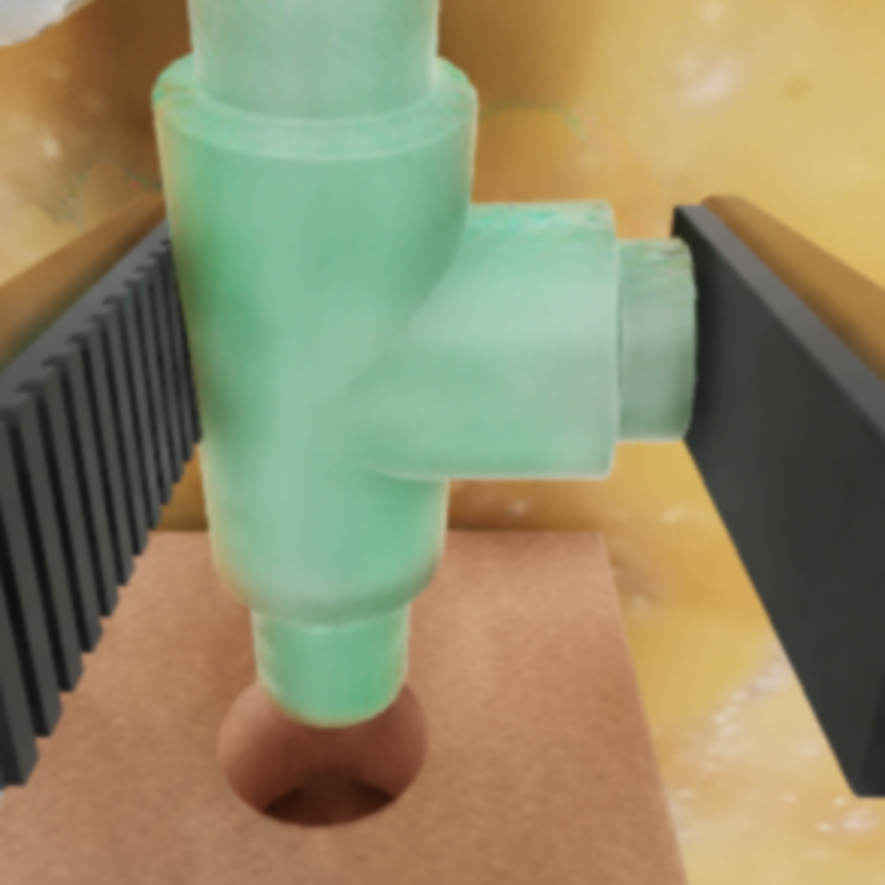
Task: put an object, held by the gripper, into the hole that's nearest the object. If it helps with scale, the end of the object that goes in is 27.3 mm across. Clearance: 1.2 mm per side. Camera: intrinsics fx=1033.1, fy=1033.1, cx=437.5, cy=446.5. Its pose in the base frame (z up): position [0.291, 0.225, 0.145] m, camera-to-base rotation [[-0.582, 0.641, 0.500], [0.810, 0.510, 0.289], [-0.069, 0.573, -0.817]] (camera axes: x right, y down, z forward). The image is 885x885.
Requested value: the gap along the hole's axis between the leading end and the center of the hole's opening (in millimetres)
14.1 mm
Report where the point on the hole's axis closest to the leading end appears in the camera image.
x=320, y=666
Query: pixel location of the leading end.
x=332, y=666
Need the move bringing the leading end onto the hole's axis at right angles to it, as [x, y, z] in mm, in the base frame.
[0.9, -1.4, 0.1]
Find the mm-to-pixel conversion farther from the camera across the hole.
5.6
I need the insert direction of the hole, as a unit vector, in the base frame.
[0.82, 0.57, 0.00]
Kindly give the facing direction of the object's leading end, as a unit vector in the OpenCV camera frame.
[-0.04, 0.76, 0.65]
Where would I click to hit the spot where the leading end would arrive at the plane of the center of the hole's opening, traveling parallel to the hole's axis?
x=336, y=735
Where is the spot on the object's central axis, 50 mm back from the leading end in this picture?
x=320, y=365
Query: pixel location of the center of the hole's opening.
x=324, y=735
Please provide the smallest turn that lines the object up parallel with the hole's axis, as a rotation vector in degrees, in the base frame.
[3, -4, 1]
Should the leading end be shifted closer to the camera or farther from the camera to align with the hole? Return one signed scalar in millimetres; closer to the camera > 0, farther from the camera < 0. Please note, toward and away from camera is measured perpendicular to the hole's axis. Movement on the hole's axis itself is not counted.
-0.3
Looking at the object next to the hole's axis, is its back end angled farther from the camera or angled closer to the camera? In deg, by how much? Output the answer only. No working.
Closer, 6 deg
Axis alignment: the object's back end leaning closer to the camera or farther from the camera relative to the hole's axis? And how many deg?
Closer, 6 deg
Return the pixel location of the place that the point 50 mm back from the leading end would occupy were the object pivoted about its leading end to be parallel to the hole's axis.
x=315, y=340
